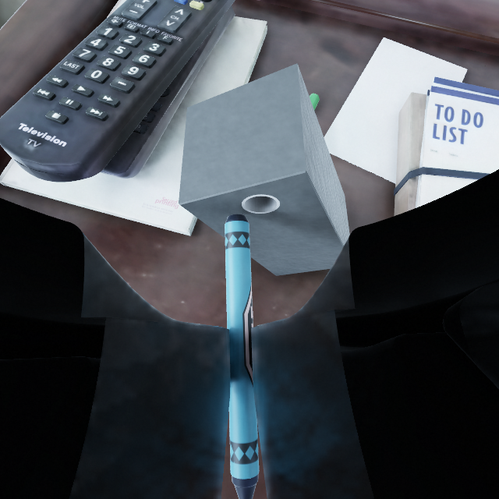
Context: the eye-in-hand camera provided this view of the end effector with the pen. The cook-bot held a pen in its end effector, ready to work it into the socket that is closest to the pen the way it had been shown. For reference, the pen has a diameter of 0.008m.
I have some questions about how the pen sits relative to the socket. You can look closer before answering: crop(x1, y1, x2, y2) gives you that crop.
crop(130, 140, 290, 300)
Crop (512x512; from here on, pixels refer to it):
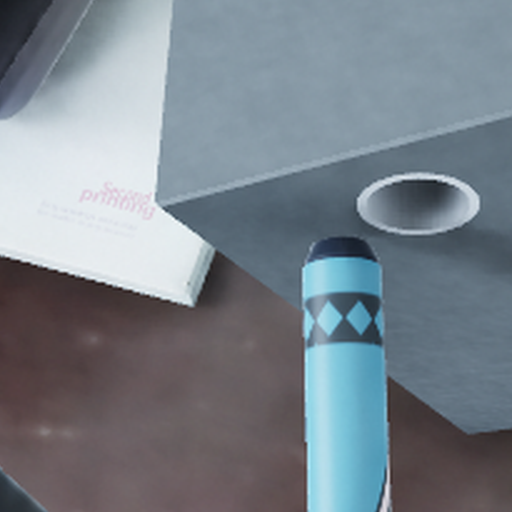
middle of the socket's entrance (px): (418, 205)
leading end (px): (341, 240)
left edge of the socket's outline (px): (365, 205)
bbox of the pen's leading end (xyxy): [307, 229, 374, 250]
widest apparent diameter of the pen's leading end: 67 px
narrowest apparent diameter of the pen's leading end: 21 px
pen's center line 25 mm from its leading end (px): (349, 485)
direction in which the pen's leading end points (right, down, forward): [-0.04, -0.98, 0.21]
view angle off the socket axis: 61°
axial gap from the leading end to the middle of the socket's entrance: 3.9 mm
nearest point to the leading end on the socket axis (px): (418, 239)
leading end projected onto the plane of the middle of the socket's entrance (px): (341, 207)
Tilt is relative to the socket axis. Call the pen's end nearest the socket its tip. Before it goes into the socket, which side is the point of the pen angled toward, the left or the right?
It's angled toward the left.
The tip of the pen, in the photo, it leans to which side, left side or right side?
left
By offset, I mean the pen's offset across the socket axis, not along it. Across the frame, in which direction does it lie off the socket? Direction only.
left
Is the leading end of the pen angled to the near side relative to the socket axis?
yes
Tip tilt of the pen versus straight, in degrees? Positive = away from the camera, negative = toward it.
-9°
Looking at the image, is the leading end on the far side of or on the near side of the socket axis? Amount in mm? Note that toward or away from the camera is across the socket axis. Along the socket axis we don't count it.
far side, 0.3 mm
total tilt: 10°
